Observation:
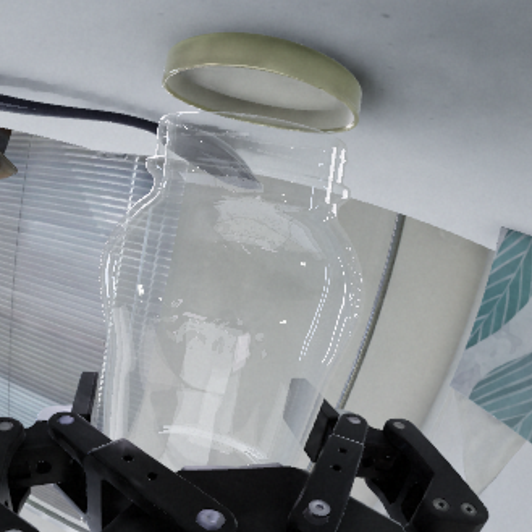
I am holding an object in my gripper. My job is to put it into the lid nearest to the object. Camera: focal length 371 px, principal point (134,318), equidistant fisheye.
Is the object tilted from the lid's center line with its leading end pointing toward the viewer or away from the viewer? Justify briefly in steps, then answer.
If it were straight, the object would be seen about 78° from end-on
It's seen about 82° from end-on
Its tail end leans 82 - 78 = 4° away from the viewer, so its leading end points toward the viewer
Answer: Toward
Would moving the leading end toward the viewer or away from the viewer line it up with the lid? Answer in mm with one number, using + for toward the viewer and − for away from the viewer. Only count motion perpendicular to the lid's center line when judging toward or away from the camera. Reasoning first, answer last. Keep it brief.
Leading end at (253,129), lid at (260,103)
Gap along the axis ≈ 11.3 mm
Pushed straight in, it lands at (258,96)
Its miss has a component of 6.4 px toward the viewer
Scale that way ≈ 0.85 px/mm
Offset = 6.4 / 0.85 = 7.5 mm
Answer: -7.5
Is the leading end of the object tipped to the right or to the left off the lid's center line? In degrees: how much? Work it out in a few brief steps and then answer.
Leading end at (253,129)
50 mm back along its center line: (233,281)
If it were straight, that would be at (223,282)
The difference has a component of 10.0 px to the right
At about 3.03 px/mm, that's 10.0 / 3.03 = 3.3 mm
Its tail end leans asin(3.3 / 50) = 4° that way, so its leading end points to the left
Answer: Left, 4 degrees
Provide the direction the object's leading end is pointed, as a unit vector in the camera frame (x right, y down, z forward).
[0.07, -0.92, -0.39]
